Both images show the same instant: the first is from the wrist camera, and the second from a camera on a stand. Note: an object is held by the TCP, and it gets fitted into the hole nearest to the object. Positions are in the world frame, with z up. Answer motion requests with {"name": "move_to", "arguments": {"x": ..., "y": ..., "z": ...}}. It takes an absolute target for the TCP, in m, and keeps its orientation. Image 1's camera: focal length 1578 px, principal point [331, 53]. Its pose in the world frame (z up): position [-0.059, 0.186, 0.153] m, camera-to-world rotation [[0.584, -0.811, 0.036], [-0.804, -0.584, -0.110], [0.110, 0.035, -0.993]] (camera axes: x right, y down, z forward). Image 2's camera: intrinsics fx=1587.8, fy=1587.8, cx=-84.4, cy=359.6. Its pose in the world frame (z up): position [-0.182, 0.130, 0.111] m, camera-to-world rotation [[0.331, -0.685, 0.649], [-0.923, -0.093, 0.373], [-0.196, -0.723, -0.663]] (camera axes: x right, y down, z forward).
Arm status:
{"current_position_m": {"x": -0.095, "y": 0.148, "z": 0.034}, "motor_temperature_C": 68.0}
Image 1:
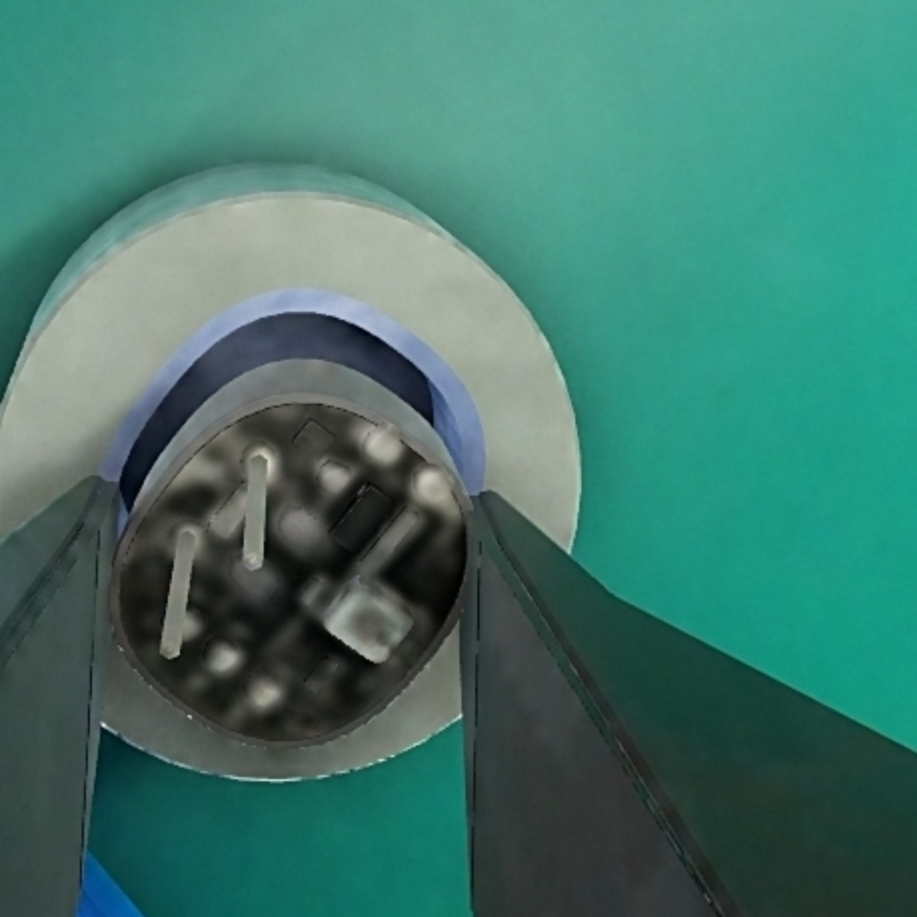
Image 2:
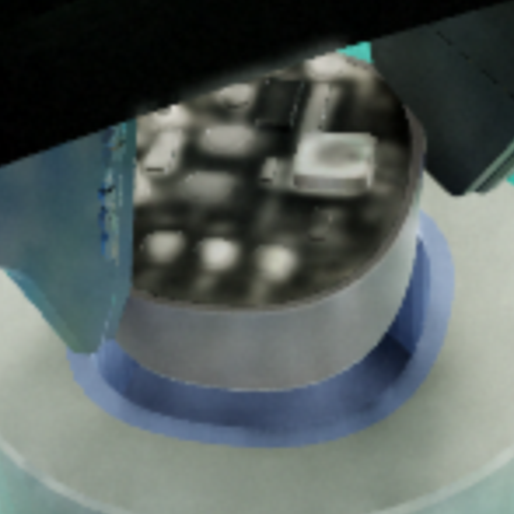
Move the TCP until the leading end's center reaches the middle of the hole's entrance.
{"name": "move_to", "arguments": {"x": -0.094, "y": 0.148, "z": 0.030}}
